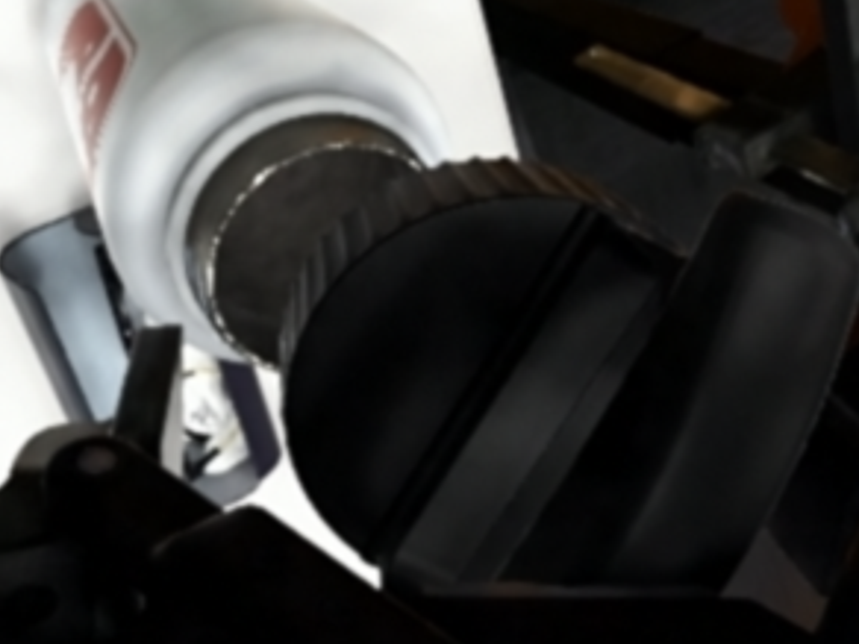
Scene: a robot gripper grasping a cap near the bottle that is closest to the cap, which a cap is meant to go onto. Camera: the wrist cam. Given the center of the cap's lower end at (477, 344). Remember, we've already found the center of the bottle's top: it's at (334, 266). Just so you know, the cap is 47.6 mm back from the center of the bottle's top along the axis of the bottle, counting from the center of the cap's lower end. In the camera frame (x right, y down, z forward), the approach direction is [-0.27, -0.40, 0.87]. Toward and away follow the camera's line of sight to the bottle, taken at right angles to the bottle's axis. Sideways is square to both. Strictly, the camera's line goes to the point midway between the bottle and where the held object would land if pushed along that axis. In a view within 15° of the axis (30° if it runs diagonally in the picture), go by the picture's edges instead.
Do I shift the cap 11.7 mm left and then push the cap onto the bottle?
No. Tilt the cap's rear end 9° right and 14° to the far side, pivoting on its leading end. Then make that move, and guide it straight on.
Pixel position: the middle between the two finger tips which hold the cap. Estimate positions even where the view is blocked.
(431, 344)
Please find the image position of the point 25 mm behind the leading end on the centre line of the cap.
(513, 419)
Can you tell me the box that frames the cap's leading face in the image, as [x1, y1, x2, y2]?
[281, 155, 676, 511]
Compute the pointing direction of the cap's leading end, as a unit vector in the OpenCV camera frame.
[0.00, -0.32, 0.95]
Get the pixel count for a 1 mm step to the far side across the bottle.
3.8
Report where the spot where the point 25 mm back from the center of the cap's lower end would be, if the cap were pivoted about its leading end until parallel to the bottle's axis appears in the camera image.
(554, 430)
